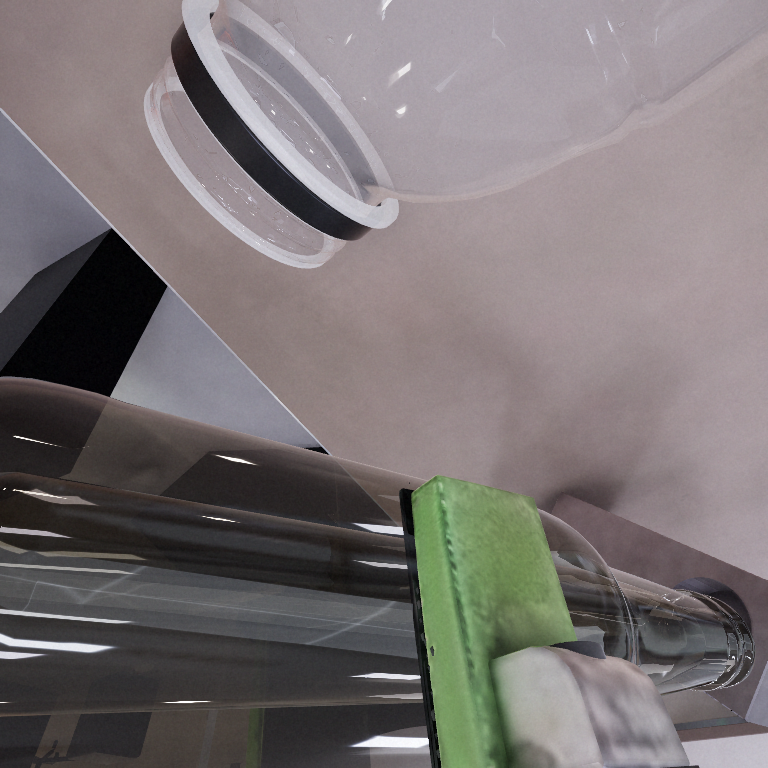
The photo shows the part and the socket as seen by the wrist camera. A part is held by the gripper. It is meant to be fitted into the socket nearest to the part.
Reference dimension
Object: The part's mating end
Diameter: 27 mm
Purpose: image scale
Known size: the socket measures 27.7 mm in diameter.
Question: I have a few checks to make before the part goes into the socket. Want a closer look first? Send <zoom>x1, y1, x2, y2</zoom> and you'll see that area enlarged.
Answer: <zoom>478, 478, 768, 768</zoom>
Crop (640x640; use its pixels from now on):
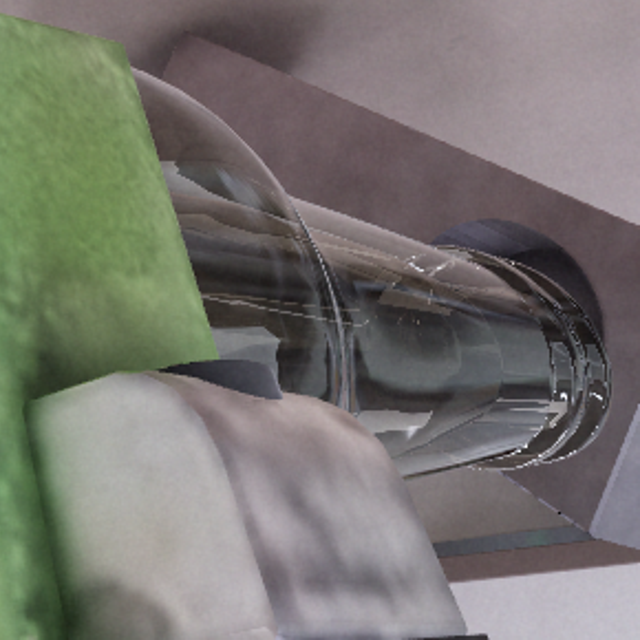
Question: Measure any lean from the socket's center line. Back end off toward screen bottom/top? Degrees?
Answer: Toward screen bottom, 8°
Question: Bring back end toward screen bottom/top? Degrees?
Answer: Toward screen top, 8°
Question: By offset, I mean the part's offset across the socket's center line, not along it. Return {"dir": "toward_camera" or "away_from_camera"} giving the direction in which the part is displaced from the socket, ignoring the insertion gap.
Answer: {"dir": "toward_camera"}
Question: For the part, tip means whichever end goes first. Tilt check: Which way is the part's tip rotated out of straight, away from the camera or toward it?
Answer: The tip is rotated 2° away from the camera.
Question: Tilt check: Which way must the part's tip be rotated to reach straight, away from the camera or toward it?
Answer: The tip must be rotated 2° toward the camera.
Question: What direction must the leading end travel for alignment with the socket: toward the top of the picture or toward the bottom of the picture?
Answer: Up
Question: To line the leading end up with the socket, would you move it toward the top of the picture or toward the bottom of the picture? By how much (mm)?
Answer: Up, 5 mm
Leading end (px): (512, 356)
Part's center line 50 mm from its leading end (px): (306, 339)
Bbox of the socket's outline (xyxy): [408, 218, 602, 415]
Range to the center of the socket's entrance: 21.5 cm
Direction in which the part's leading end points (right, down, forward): [0.81, 0.30, 0.50]
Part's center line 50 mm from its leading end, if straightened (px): (304, 274)
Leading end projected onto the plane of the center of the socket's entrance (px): (547, 371)
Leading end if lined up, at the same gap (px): (464, 298)
